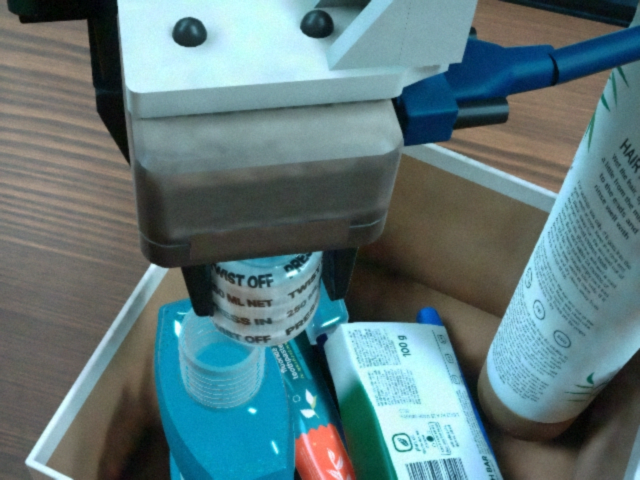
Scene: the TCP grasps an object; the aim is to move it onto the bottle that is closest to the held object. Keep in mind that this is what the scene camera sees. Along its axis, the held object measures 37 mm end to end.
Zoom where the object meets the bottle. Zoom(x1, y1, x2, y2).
zoom(120, 130, 410, 420)
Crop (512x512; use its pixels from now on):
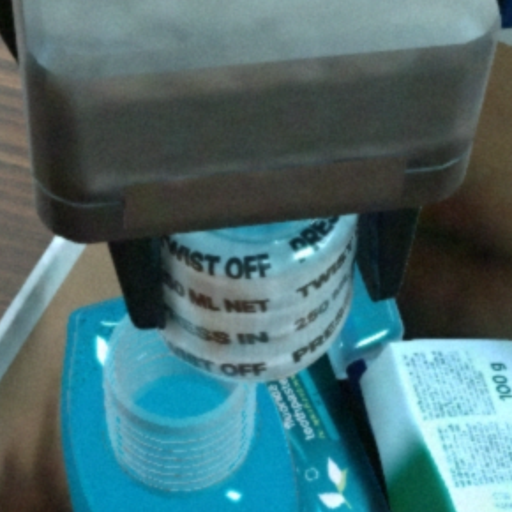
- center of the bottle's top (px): (179, 358)
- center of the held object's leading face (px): (248, 300)
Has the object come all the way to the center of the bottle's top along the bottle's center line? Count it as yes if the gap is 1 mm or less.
no
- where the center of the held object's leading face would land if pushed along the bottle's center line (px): (248, 309)
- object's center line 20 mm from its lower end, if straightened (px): (251, 236)
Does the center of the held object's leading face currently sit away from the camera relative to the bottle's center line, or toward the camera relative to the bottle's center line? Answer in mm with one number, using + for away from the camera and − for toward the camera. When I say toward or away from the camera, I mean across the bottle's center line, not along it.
9.0
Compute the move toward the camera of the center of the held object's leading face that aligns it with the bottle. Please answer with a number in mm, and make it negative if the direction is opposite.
9.0
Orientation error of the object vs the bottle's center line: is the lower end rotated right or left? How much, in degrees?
left, 0.1°
